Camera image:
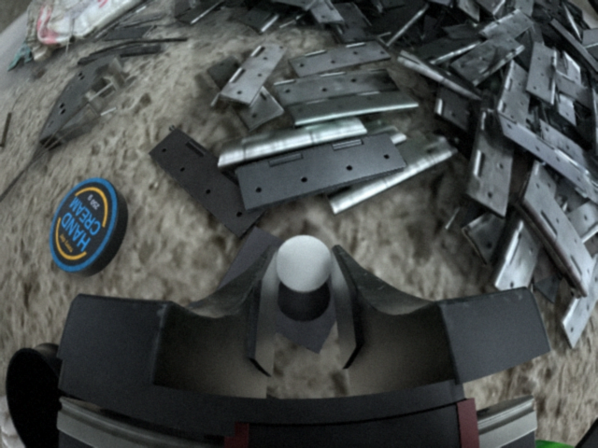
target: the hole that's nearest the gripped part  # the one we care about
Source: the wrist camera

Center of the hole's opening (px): x=303, y=293
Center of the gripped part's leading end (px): x=303, y=266
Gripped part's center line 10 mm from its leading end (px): x=303, y=264
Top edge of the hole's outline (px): x=302, y=266
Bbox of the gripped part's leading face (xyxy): [277, 241, 329, 292]
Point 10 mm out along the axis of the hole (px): x=303, y=291
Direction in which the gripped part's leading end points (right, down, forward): [0.03, 0.30, 0.95]
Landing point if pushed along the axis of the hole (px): x=303, y=268
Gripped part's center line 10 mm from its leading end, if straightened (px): x=303, y=262
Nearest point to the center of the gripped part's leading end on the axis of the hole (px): x=303, y=292
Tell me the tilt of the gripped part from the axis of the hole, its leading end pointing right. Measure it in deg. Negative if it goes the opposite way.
1
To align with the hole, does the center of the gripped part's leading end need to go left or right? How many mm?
0.4 mm left
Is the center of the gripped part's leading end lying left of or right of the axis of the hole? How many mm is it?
0.4 mm right
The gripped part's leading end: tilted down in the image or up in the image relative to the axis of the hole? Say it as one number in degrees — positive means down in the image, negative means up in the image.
-5
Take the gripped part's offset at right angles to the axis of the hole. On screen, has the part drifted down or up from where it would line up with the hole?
Up
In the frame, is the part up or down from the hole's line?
It's up from the line in the frame.
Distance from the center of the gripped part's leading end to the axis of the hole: 14.7 mm
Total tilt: 5°
